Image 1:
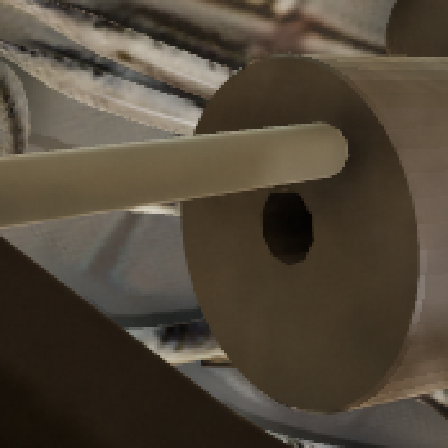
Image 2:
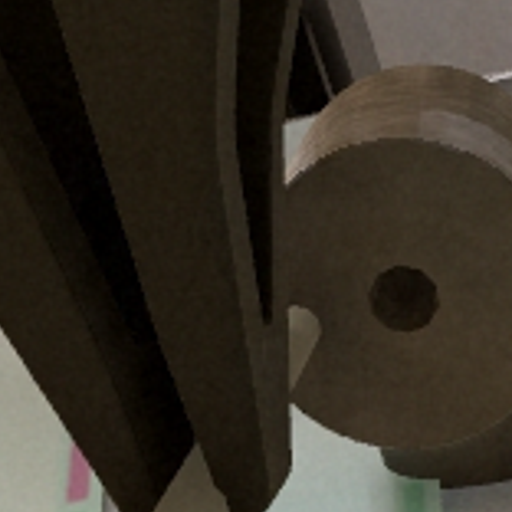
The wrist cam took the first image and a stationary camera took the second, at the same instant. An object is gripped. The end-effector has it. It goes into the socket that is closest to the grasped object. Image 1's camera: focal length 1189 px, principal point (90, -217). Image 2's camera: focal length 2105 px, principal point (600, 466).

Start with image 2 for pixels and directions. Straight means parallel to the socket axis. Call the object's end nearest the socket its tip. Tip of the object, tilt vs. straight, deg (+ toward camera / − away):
-3.6°
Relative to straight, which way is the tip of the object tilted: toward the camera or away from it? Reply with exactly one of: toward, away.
away
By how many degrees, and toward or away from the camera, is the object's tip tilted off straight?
3.6 degrees, away from the camera.
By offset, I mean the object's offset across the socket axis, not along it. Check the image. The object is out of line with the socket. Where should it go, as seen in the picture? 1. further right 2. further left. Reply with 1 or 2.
1
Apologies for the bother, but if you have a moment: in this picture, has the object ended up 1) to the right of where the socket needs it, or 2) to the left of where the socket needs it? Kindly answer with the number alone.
2
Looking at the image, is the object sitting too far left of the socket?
Yes
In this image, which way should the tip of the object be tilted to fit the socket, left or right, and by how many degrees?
Left, 1.8 degrees
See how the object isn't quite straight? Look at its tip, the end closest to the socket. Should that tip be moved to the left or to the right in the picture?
Left
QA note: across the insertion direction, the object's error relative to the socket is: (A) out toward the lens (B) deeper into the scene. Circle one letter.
B
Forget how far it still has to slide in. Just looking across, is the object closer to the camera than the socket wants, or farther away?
farther away
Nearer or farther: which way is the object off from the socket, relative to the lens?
Farther
